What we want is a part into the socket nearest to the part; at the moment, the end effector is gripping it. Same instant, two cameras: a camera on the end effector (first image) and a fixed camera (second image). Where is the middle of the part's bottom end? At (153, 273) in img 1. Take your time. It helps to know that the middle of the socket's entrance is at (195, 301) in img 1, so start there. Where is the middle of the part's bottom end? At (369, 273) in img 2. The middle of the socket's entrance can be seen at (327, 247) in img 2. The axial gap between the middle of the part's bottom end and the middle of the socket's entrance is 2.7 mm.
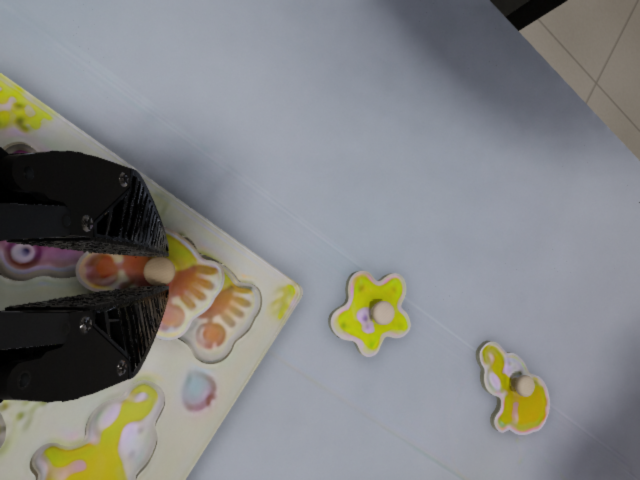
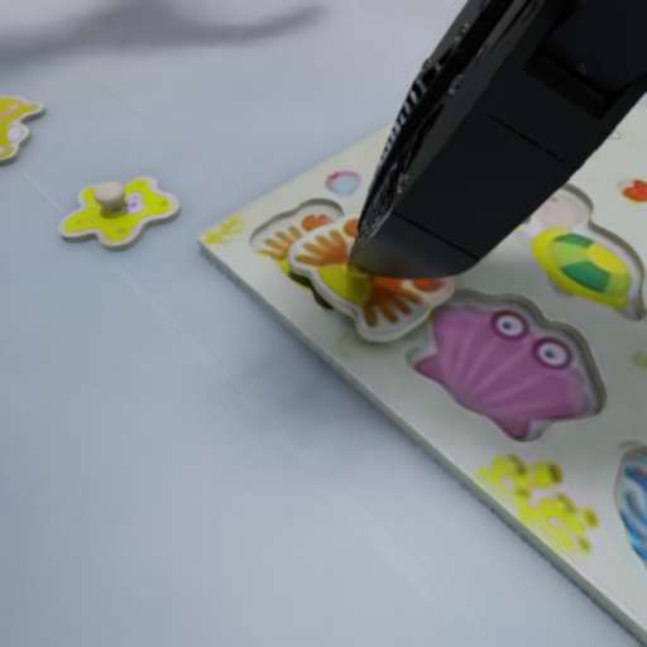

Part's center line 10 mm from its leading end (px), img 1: (154, 274)
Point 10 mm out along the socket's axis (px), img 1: (198, 302)
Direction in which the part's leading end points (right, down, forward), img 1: [-0.36, 0.05, 0.93]
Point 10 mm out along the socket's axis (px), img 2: (326, 228)
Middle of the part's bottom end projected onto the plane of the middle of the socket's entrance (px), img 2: (368, 278)
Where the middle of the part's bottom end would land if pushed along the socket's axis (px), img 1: (153, 273)

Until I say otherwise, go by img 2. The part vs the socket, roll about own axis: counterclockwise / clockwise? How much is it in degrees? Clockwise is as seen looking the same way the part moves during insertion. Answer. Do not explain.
Clockwise, 2°

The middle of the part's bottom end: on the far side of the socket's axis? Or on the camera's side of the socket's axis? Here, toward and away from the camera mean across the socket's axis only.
Camera's side

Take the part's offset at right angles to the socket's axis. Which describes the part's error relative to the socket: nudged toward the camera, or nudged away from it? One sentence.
It's nudged toward the camera.

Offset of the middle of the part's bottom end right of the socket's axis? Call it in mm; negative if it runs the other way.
16

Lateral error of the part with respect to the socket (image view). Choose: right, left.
Right

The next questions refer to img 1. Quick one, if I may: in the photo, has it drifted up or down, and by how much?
Up, 13 mm

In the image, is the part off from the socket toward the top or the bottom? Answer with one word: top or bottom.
top

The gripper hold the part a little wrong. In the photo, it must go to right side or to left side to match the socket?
Right side
